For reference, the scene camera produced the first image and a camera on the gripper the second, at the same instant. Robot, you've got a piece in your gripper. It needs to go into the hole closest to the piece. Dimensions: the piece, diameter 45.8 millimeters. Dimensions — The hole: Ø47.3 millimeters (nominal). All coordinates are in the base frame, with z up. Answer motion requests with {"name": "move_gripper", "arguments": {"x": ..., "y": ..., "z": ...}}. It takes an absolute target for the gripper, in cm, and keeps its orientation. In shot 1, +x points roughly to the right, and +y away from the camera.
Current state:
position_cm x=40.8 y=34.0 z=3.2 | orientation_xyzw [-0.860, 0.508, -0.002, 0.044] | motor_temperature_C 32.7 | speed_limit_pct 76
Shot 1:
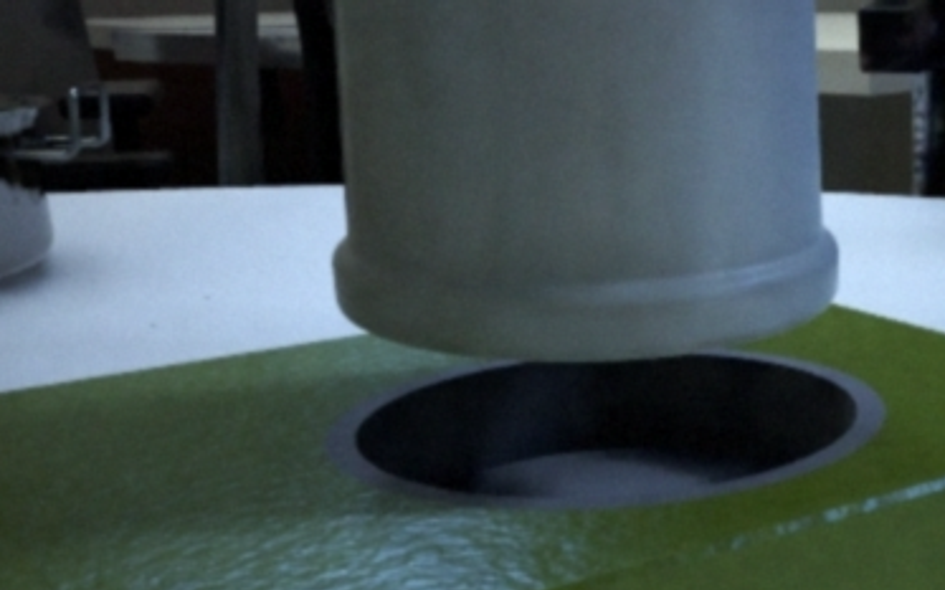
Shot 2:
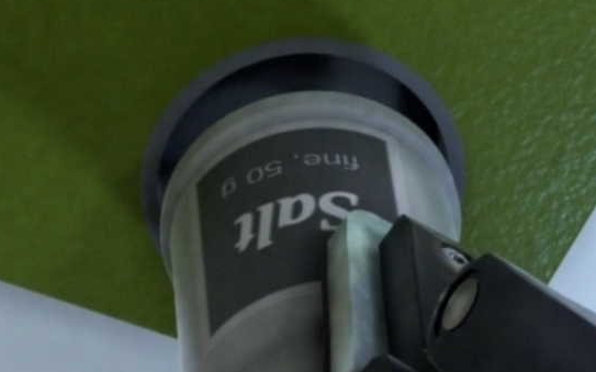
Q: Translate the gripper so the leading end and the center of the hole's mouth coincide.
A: {"name": "move_gripper", "arguments": {"x": 40.9, "y": 34.0, "z": 2.1}}
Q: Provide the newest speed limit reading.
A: 76%
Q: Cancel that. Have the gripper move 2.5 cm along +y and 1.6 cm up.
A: {"name": "move_gripper", "arguments": {"x": 40.8, "y": 36.5, "z": 4.8}}
